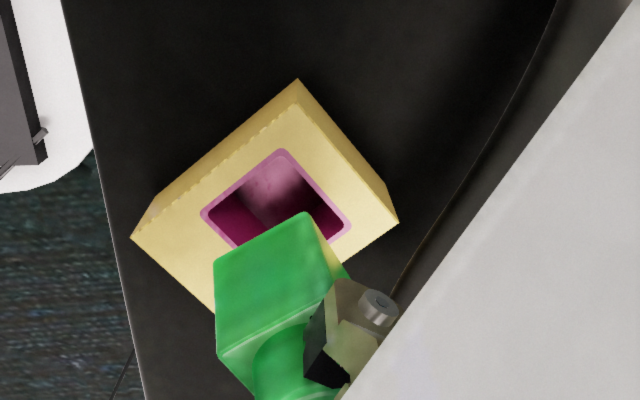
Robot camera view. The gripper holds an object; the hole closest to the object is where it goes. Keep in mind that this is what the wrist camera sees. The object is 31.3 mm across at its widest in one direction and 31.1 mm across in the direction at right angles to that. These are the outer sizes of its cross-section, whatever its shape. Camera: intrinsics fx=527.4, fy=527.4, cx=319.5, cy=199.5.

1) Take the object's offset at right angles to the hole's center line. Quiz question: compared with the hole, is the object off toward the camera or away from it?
Away from it
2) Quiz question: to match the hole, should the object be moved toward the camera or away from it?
Toward it
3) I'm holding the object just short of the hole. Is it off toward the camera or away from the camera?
It's off away from the camera.
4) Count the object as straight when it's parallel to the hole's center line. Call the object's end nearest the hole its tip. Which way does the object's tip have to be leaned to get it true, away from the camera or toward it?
Away
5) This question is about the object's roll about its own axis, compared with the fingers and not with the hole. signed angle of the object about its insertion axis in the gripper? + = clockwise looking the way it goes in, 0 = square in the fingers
+33°
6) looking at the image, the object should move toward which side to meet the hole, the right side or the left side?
the left side
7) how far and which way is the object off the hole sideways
4 mm right
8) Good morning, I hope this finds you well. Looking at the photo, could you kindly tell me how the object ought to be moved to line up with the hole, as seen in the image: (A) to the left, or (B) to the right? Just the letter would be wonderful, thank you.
A
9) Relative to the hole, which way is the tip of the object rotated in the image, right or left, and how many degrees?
Left, 10 degrees
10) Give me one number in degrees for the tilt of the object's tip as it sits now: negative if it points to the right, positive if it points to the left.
+10°
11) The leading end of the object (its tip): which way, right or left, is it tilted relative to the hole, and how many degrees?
Left, 10°
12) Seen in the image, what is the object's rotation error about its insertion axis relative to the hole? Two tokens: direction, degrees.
clockwise 11
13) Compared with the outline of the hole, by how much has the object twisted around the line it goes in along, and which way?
Clockwise, 11°.
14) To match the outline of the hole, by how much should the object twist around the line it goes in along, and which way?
Anticlockwise, 11°.
